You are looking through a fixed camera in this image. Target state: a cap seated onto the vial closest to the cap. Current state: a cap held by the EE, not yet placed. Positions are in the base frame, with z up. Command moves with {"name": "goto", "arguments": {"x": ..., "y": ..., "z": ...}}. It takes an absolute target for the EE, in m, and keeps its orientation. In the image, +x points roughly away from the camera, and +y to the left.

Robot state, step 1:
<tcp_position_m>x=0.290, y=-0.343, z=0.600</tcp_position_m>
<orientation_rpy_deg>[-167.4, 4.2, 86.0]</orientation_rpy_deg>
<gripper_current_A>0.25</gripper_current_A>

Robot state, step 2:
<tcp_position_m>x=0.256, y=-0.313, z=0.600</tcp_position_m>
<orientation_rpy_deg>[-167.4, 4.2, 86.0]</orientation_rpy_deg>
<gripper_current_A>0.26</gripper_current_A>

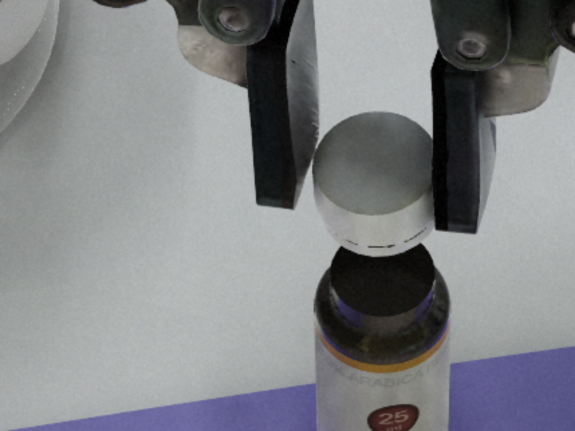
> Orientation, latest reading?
[-167.4, 4.2, 86.0]

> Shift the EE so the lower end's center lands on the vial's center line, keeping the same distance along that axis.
{"name": "goto", "arguments": {"x": 0.254, "y": -0.313, "z": 0.600}}

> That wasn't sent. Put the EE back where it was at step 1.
{"name": "goto", "arguments": {"x": 0.290, "y": -0.343, "z": 0.600}}
